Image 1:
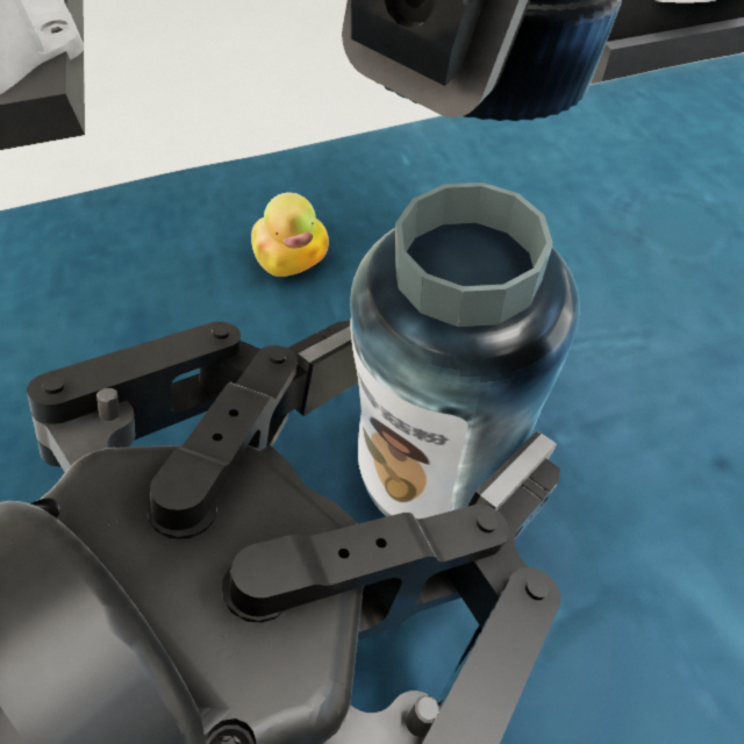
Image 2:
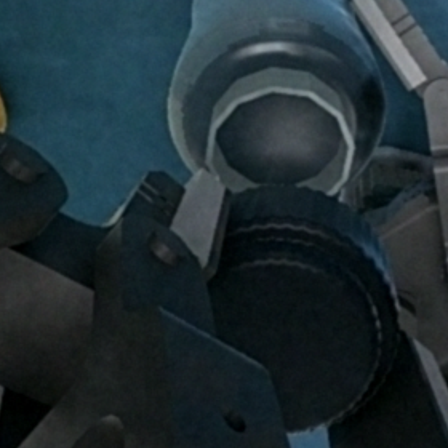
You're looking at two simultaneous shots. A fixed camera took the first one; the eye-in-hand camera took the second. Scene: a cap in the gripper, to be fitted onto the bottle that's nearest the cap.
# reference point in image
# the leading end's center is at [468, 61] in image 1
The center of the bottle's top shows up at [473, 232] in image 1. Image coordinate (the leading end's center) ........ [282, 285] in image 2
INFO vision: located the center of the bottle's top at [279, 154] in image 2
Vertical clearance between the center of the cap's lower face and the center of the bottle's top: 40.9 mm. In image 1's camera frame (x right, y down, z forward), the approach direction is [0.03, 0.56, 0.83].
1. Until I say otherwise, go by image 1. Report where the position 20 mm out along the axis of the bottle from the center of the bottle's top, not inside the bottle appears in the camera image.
[483, 158]

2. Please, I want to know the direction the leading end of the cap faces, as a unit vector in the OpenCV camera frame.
[-0.12, 0.65, 0.75]

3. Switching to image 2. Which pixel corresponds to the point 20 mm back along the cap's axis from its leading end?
[274, 349]

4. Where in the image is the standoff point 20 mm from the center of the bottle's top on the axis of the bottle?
[280, 200]

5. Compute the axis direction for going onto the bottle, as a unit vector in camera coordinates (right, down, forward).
[-0.06, -0.38, 0.92]

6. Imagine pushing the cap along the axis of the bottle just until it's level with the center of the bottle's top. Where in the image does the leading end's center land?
[279, 173]

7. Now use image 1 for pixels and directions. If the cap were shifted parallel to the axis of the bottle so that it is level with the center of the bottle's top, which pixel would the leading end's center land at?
[450, 236]

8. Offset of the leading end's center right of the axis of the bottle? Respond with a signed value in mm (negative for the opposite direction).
-5.0

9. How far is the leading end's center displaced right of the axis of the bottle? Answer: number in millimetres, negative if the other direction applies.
-5.0

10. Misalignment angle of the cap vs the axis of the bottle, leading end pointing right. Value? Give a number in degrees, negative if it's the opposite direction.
-7

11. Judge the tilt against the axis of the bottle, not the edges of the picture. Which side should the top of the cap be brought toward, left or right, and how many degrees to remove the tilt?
Left, 7°

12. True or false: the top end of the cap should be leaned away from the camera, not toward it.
False

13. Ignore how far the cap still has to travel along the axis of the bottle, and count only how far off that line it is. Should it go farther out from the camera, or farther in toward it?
Farther out from the camera, 1.9 mm.

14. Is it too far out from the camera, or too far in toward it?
Too far in toward the camera, 1.9 mm.
